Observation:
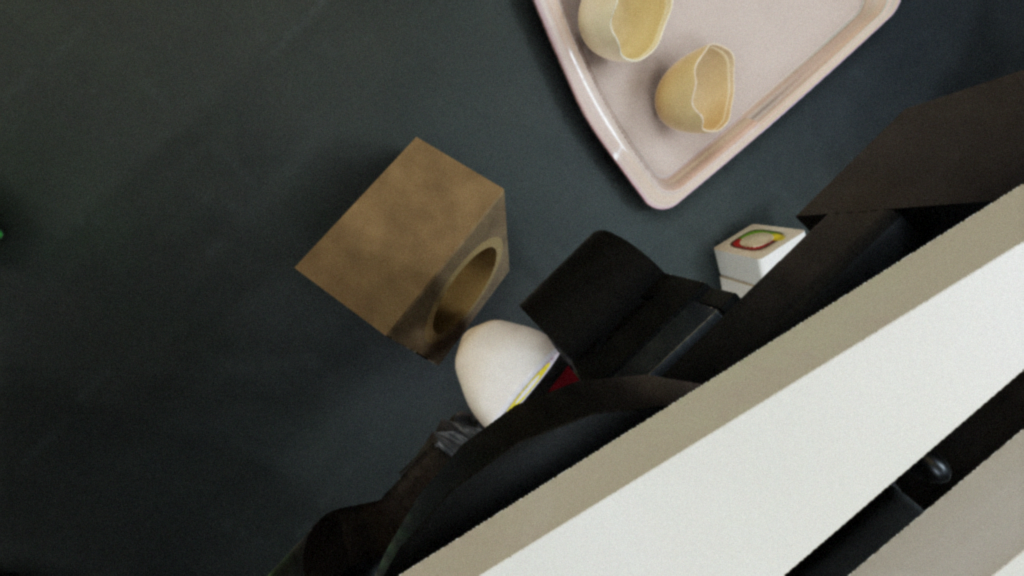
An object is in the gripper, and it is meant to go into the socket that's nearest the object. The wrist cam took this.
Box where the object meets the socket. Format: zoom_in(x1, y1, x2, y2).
zoom_in(320, 230, 570, 480)
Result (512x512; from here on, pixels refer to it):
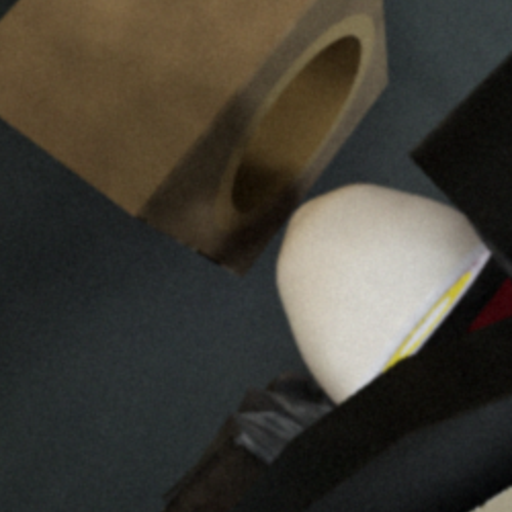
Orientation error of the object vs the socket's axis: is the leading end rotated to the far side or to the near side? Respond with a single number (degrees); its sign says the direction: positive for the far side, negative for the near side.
5
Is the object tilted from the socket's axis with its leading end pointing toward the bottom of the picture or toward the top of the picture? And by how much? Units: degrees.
up, 6°
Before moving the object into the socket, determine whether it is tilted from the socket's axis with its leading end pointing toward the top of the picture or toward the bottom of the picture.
up
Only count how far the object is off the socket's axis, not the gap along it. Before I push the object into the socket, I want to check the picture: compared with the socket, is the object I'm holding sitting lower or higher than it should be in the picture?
lower
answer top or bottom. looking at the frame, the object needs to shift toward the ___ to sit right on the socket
top
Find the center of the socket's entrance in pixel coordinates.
(300, 125)
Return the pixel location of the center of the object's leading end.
(298, 211)
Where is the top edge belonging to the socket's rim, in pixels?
(360, 41)
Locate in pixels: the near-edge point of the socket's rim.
(274, 101)
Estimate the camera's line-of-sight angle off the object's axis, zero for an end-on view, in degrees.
73°
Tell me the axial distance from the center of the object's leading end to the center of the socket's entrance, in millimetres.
9.3 mm
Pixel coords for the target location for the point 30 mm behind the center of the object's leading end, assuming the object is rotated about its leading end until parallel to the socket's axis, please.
(431, 305)
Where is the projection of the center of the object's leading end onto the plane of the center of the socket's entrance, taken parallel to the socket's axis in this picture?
(258, 183)
